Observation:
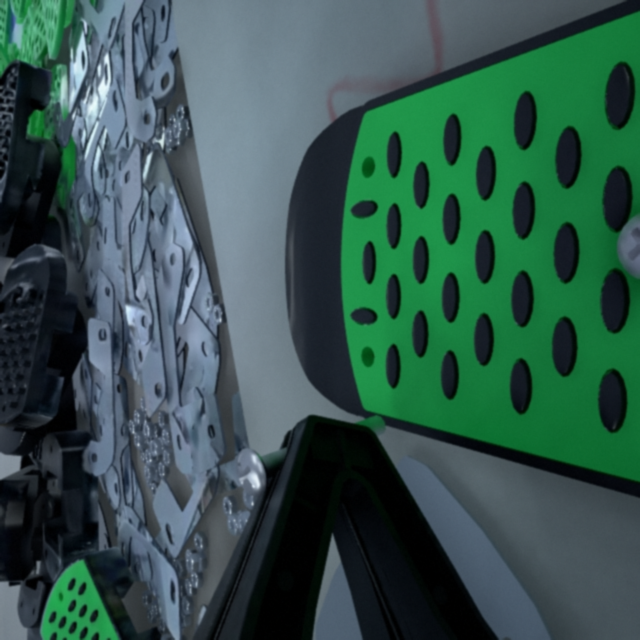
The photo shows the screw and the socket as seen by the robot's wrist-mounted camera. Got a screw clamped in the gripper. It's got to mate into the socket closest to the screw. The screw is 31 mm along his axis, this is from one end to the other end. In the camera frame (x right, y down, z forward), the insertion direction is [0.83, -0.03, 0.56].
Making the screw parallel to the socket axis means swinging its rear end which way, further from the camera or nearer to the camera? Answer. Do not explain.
further
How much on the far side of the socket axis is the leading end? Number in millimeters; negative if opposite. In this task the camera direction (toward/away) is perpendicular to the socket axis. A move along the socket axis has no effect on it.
-6.2
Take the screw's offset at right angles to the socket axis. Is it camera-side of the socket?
Yes.
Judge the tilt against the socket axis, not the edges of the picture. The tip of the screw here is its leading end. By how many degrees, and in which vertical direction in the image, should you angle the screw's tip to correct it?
8° down
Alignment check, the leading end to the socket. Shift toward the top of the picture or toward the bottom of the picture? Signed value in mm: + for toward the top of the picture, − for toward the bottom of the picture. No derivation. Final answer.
+13.6
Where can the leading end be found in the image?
(378,425)
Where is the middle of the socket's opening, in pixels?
(367,356)
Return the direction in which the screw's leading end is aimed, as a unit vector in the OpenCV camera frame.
[0.75, -0.15, 0.64]
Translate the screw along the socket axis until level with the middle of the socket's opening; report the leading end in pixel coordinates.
(396,422)
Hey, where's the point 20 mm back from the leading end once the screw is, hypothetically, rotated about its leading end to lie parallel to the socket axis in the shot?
(288,439)
